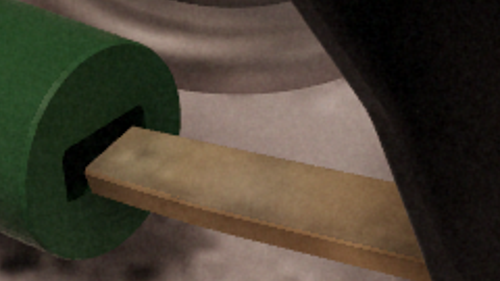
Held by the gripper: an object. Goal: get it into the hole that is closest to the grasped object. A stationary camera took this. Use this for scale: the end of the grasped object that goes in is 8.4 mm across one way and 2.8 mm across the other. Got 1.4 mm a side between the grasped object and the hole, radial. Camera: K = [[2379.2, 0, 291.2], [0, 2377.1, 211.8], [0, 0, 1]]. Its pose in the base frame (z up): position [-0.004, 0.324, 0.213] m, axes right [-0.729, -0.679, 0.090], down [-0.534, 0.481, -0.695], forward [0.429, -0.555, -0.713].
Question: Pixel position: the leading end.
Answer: (113, 158)
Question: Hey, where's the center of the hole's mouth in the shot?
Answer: (105, 152)
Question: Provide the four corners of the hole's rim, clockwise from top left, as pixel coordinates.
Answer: (61, 152), (143, 101), (148, 153), (67, 204)
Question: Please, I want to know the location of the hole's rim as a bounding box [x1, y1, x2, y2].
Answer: [61, 101, 148, 204]
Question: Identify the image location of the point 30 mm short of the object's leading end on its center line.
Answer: (357, 216)
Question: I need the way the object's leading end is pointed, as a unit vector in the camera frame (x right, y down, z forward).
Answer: [-0.75, -0.18, 0.64]
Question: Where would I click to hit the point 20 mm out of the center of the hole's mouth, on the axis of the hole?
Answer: (268, 216)
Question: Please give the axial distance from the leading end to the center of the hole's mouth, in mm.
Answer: 1.4 mm
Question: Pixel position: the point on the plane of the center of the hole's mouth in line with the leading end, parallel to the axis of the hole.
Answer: (103, 154)
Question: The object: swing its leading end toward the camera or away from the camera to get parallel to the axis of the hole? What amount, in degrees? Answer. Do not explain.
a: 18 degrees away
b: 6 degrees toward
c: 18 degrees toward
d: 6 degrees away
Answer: b
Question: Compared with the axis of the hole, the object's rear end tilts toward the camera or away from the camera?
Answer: Toward
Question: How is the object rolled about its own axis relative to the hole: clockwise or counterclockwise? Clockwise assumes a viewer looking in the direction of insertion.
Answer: Counterclockwise
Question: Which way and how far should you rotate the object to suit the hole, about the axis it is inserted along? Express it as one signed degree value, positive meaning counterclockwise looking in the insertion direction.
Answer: -10°
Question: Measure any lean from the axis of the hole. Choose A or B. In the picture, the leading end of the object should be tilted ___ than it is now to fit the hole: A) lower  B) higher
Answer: B
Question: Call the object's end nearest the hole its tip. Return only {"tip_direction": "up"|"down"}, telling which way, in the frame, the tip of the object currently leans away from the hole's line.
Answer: {"tip_direction": "down"}
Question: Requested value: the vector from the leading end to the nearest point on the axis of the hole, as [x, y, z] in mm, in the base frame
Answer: [0.0, -0.4, 0.0]
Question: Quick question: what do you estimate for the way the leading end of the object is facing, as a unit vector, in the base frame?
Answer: [0.92, 0.06, -0.40]
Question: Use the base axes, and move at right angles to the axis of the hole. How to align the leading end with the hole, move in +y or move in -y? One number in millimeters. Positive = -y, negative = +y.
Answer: 0.4
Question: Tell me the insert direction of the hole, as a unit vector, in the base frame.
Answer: [0.96, 0.07, -0.26]
